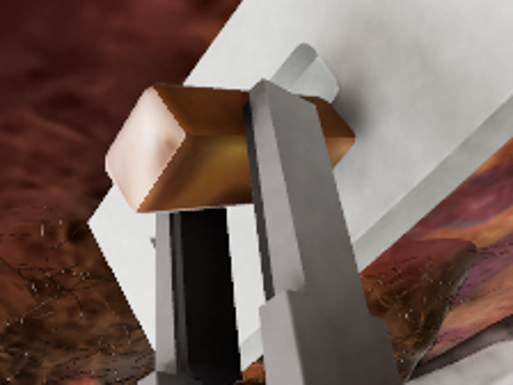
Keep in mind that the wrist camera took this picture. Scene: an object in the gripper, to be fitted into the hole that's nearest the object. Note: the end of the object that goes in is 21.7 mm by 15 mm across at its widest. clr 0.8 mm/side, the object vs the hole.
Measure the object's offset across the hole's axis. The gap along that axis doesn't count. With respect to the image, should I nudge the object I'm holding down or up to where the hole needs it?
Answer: up

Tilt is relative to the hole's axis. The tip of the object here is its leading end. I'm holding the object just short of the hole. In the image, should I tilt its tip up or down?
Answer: Up

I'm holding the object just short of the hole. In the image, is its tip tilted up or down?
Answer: Down

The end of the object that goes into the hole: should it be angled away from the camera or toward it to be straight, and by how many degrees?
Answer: Toward the camera, 2.2°

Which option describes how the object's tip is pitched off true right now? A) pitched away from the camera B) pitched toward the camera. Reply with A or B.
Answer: A

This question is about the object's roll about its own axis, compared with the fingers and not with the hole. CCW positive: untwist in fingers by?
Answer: -12.8°

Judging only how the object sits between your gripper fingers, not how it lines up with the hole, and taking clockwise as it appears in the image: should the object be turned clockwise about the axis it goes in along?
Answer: Yes

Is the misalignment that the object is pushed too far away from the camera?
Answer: No

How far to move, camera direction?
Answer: 8.0 mm away from the camera.

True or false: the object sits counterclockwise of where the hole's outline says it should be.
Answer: True.
